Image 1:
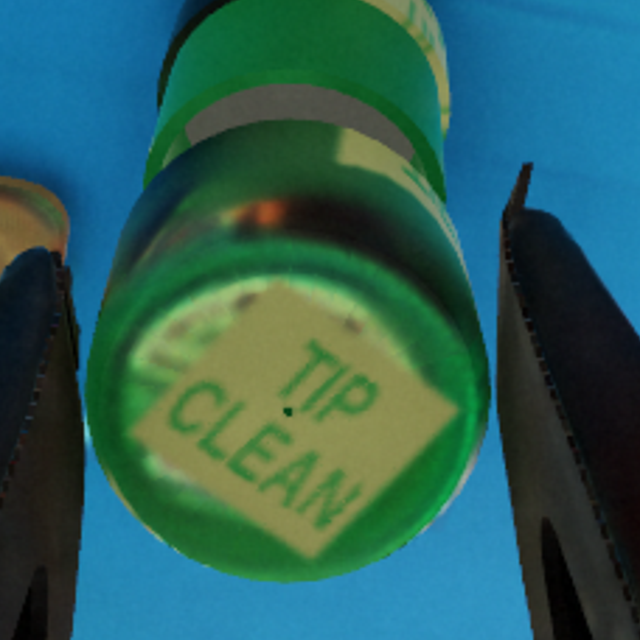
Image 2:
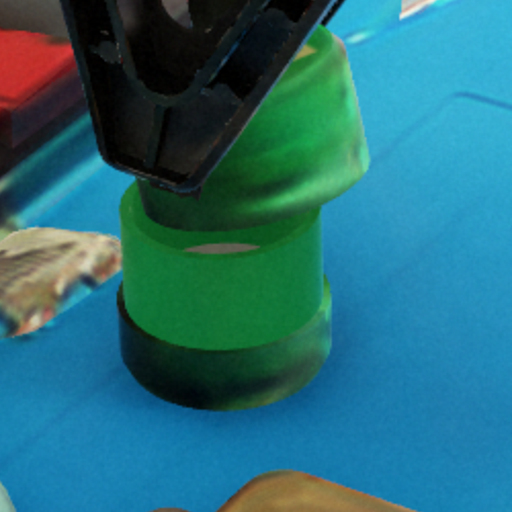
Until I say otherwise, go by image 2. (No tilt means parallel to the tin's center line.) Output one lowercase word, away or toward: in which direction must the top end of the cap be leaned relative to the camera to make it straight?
toward
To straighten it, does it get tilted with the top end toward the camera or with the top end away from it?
Top toward
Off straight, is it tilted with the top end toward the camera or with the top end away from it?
Top away
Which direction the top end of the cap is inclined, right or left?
It is inclined to the left.
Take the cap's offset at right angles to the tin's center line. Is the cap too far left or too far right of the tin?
right
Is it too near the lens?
Yes
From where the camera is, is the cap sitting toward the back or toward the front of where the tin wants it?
front
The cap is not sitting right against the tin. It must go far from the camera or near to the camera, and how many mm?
Far from the camera, by 2.2 mm.
